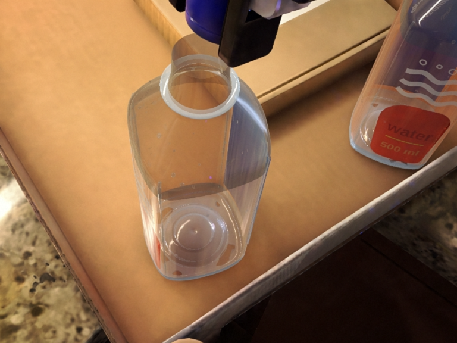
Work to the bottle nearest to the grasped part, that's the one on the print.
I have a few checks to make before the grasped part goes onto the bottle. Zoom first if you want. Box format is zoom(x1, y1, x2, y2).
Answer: zoom(100, 0, 290, 190)
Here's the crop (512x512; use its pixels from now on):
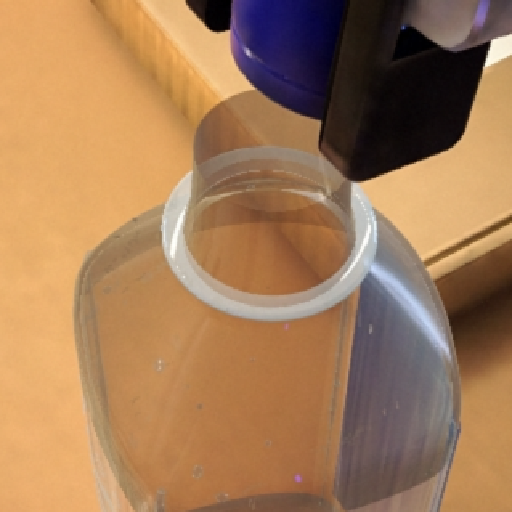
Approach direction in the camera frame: [-0.07, 0.50, 0.86]
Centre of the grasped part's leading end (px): (330, 63)
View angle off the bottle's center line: 41.7°
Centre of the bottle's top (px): (273, 147)

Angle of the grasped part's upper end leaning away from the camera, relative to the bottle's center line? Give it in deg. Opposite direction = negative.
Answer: +11.5

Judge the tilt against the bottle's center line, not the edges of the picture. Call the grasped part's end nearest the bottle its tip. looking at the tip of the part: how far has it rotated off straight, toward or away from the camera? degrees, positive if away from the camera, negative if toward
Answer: -11.5°
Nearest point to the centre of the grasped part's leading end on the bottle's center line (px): (275, 110)
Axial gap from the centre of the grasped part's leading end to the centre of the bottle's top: 7.5 mm

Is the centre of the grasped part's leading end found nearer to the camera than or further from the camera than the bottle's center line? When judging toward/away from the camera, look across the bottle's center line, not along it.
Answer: Further
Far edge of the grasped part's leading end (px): (330, 6)
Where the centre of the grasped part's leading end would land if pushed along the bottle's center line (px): (327, 101)

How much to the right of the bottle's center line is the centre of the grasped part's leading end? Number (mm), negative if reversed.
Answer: +7.3

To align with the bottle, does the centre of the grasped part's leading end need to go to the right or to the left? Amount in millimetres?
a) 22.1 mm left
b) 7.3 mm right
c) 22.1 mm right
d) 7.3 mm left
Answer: d
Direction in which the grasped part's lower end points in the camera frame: [-0.22, 0.64, 0.73]
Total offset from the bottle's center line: 12.2 mm
